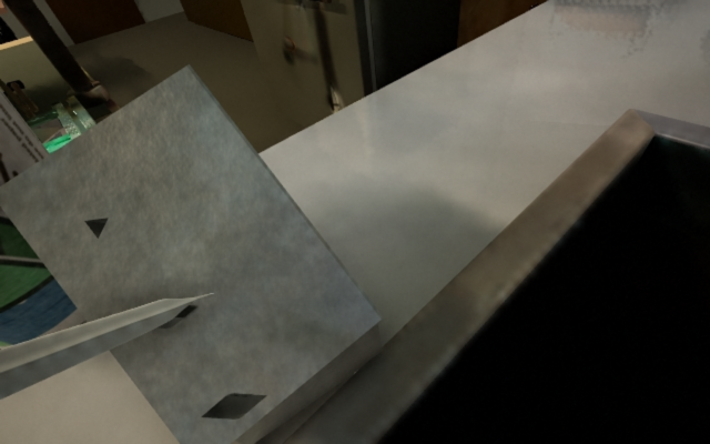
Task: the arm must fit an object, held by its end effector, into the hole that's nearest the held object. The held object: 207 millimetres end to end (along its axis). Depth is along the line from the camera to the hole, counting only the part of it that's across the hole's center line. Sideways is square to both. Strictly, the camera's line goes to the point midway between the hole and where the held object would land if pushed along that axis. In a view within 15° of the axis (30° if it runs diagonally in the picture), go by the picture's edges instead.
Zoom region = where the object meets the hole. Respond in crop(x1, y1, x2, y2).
crop(0, 104, 340, 444)
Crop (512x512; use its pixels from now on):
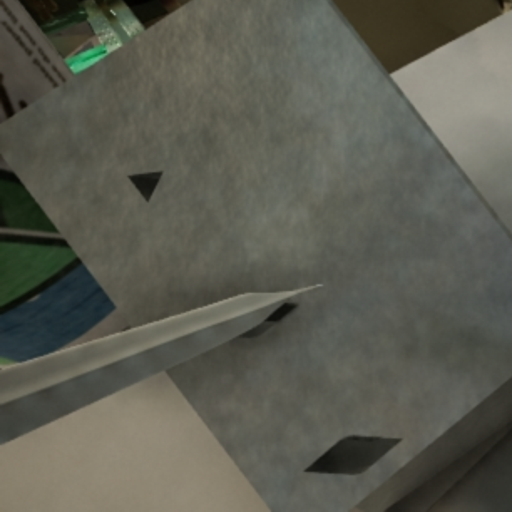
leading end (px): x=276, y=299
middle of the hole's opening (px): x=249, y=318
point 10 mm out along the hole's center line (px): x=211, y=334
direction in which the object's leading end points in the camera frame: [-0.07, 0.08, 0.99]
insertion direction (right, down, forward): [-0.09, 0.08, 0.99]
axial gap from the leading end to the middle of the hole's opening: 5.8 mm
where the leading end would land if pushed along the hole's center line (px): x=293, y=292

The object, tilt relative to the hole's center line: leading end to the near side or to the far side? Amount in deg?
1 degree to the near side

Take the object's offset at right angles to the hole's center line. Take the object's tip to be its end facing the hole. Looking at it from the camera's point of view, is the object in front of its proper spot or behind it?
front

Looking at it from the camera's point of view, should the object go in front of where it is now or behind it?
behind
